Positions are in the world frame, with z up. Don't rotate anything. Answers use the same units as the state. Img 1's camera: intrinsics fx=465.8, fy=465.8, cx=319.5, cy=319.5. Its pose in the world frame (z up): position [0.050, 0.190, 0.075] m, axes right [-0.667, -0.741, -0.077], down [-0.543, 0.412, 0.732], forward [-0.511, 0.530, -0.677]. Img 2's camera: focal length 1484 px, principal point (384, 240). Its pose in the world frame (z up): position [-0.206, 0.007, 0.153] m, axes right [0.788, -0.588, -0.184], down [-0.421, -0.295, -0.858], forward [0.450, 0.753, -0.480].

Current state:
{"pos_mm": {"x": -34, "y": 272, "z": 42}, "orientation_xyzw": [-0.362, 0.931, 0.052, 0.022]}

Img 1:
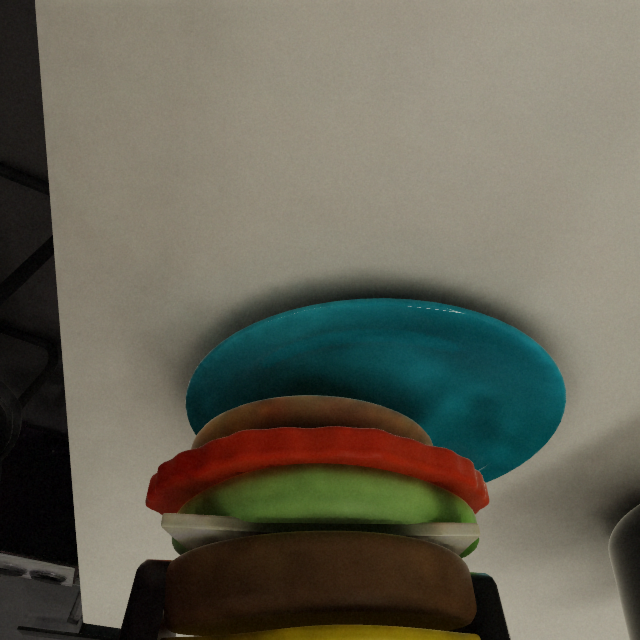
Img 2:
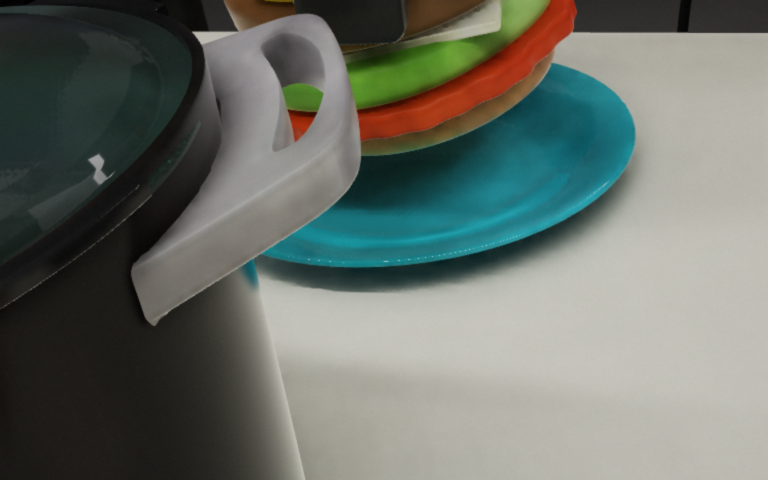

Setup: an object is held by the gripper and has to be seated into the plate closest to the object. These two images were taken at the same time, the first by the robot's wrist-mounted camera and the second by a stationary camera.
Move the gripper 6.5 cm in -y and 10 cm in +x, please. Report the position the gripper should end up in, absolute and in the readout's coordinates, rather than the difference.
{"x": 66, "y": 207, "z": 42}
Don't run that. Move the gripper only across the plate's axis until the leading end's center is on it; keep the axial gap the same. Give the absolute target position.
{"x": -47, "y": 262, "z": 42}
